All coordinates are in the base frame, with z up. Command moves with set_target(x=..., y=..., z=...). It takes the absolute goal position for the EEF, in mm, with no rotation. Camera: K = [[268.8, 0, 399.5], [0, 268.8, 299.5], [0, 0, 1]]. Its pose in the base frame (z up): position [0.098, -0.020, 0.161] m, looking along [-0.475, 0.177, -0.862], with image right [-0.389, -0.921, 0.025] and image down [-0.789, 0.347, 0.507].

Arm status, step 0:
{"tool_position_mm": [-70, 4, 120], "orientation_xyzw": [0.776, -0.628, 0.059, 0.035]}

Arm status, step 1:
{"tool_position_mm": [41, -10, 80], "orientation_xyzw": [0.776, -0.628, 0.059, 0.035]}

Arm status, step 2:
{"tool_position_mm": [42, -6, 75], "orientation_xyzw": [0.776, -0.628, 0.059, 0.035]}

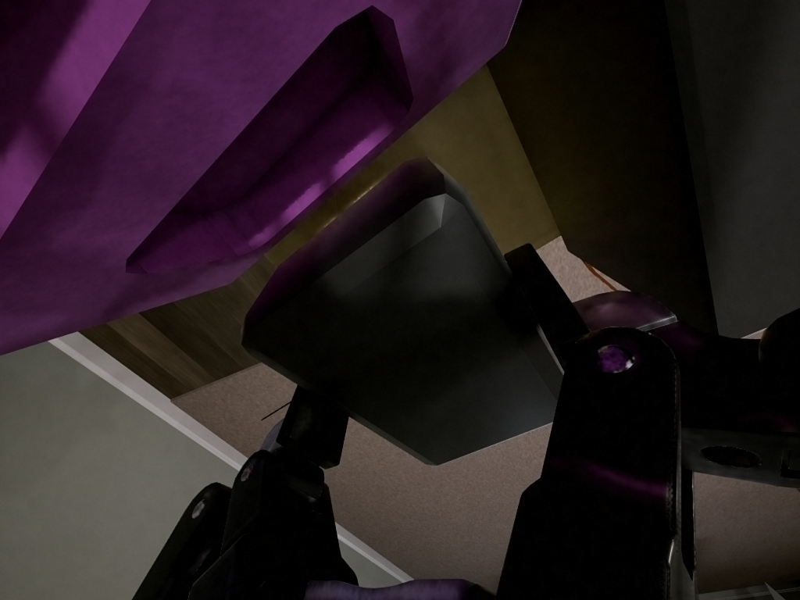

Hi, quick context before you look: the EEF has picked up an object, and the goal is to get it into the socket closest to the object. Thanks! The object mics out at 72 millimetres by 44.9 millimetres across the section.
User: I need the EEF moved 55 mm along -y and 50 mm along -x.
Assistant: set_target(x=-8, y=-61, z=75)

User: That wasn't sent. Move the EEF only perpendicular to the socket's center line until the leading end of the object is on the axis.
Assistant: set_target(x=44, y=-7, z=82)

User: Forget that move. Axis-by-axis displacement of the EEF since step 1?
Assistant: [1, 4, -5]
